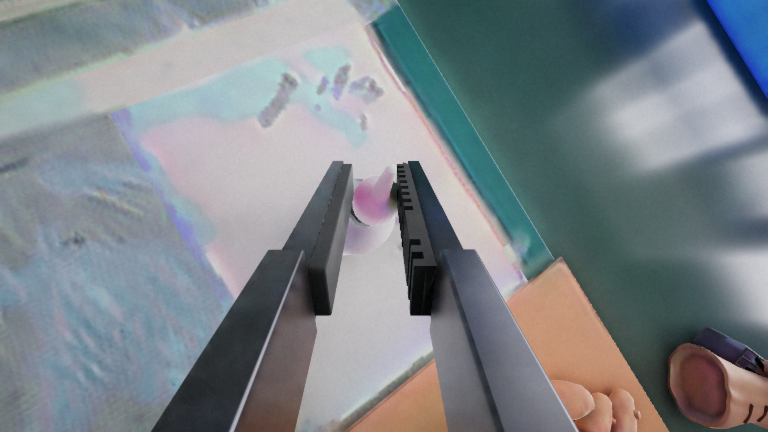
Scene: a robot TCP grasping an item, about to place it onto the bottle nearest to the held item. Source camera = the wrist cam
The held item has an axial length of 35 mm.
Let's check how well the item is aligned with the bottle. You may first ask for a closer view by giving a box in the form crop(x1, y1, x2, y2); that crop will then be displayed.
crop(320, 150, 420, 250)
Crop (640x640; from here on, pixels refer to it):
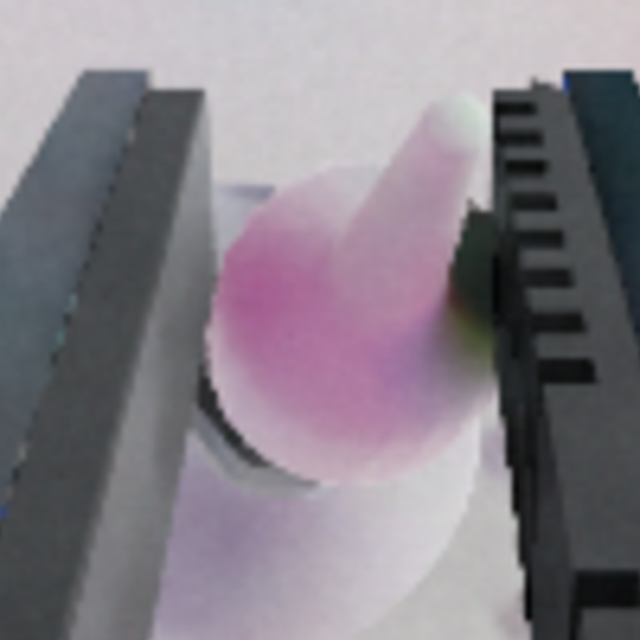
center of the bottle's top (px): [298, 370]
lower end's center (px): [347, 349]
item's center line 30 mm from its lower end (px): [427, 162]
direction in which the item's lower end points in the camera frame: [-0.14, 0.22, 0.96]
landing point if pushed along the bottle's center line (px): [343, 353]
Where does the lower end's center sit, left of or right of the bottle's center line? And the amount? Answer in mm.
right, 2.7 mm
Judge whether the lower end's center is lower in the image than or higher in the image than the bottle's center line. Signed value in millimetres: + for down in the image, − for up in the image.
-1.1
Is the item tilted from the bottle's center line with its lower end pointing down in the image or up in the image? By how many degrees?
down, 3°
